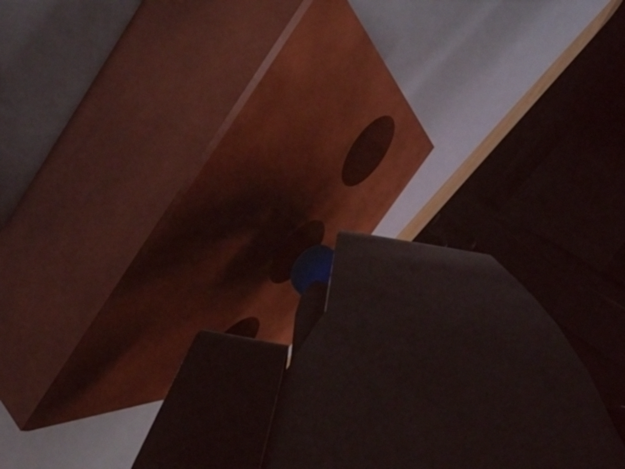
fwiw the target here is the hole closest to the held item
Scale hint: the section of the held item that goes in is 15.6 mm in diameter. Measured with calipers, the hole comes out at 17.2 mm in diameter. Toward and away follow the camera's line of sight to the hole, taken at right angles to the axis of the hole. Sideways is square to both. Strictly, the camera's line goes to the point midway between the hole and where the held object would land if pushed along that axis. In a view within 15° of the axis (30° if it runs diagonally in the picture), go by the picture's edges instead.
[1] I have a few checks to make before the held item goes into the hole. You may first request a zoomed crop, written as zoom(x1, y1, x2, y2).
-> zoom(210, 180, 350, 320)
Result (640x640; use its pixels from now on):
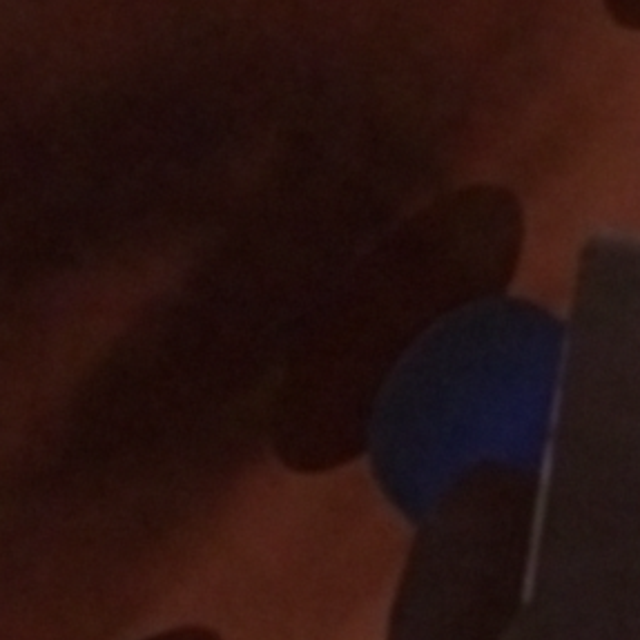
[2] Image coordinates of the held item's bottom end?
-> (451, 391)
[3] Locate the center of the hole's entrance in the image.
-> (402, 331)
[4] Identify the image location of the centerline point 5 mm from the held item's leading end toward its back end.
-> (522, 448)
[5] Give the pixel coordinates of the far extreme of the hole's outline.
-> (453, 375)
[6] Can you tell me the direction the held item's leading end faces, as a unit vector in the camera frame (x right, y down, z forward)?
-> [-0.65, -0.49, 0.58]
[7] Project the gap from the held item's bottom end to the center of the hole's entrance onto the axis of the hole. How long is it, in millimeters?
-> 4.6 mm
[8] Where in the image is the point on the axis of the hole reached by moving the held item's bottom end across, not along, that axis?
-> (470, 388)
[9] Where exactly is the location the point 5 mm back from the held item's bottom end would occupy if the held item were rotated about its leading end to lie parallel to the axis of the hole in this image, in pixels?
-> (528, 455)
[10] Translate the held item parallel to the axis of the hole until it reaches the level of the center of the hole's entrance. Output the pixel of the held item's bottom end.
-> (382, 333)
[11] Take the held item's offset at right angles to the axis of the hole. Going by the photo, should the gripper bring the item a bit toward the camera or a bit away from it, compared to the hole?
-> A bit away from the camera, 1.6 mm.
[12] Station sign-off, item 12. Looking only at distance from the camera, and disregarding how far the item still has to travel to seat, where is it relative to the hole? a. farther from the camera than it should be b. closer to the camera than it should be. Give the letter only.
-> b
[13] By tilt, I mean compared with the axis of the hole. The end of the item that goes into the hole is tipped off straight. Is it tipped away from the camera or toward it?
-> away
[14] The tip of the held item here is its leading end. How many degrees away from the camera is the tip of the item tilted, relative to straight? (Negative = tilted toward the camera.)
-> 11°
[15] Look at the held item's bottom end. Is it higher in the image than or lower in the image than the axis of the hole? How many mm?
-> Lower, 0.7 mm
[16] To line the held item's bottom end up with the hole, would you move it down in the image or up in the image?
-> Up
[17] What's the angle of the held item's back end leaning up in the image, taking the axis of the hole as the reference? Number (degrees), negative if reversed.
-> 1
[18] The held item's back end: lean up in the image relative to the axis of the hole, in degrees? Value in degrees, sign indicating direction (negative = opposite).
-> 1
